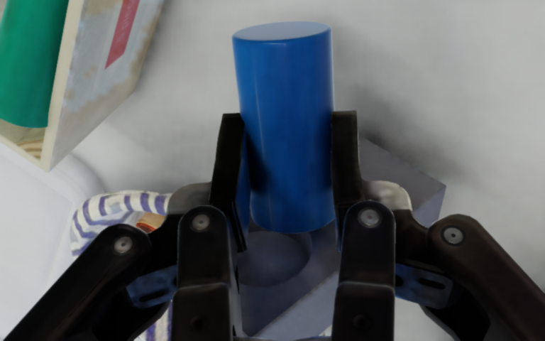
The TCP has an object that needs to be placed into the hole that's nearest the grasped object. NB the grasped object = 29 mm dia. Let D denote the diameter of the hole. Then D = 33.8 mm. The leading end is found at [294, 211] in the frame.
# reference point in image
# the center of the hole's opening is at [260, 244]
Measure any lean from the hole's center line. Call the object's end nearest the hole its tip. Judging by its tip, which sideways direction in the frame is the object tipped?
Right
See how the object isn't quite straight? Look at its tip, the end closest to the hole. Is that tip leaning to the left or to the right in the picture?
Right
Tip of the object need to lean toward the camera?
No
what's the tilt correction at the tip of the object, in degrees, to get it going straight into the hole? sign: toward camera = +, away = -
-16°
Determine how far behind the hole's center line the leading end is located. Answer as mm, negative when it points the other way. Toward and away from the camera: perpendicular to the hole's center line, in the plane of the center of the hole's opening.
8.9
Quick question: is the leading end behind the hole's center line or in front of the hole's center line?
behind
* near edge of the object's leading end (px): [295, 234]
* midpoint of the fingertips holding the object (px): [289, 133]
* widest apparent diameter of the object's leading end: 87 px
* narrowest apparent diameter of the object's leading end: 42 px
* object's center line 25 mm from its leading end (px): [289, 142]
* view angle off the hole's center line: 42°
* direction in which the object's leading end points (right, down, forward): [0.08, 0.91, 0.41]
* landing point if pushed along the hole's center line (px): [294, 224]
